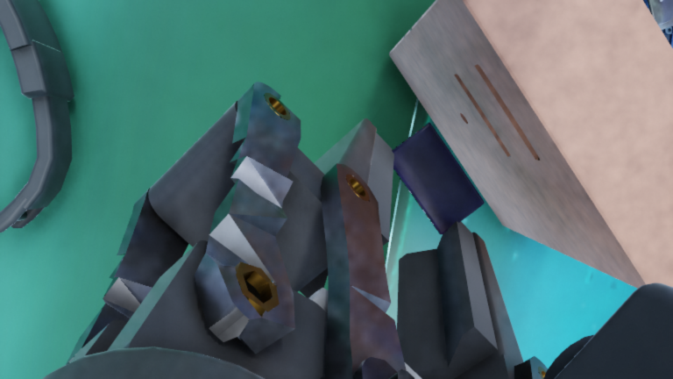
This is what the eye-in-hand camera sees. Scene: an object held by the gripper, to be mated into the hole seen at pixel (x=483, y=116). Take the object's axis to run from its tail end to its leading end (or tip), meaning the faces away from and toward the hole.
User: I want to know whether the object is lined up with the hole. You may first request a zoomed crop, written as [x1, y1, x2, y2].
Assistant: [390, 40, 600, 250]
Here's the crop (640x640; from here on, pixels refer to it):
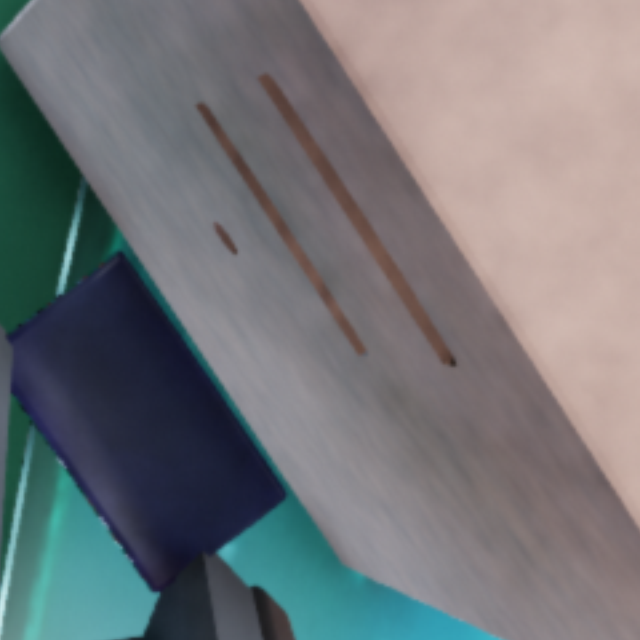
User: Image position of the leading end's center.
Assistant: (205, 374)
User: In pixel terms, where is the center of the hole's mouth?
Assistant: (283, 230)
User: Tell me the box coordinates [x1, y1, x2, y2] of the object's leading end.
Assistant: [120, 251, 288, 492]
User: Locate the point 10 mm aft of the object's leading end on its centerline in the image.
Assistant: (116, 440)
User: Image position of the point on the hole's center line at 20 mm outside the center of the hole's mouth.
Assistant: (110, 350)
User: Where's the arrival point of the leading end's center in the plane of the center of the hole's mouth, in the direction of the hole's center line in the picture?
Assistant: (344, 279)
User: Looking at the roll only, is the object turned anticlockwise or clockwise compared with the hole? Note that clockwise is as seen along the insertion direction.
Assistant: Clockwise
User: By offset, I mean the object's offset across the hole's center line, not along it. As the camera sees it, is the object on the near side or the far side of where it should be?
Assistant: the near side
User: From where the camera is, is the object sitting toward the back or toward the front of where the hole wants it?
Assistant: front
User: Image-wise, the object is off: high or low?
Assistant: Low
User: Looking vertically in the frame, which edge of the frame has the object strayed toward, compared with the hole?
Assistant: The bottom edge
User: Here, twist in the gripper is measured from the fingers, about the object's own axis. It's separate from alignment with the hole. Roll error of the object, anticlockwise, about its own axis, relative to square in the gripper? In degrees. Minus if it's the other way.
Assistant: 1.8
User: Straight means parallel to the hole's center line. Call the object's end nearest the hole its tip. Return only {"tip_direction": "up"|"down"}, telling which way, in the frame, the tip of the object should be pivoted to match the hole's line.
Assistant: {"tip_direction": "down"}
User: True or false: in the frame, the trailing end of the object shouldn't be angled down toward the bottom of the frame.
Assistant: True
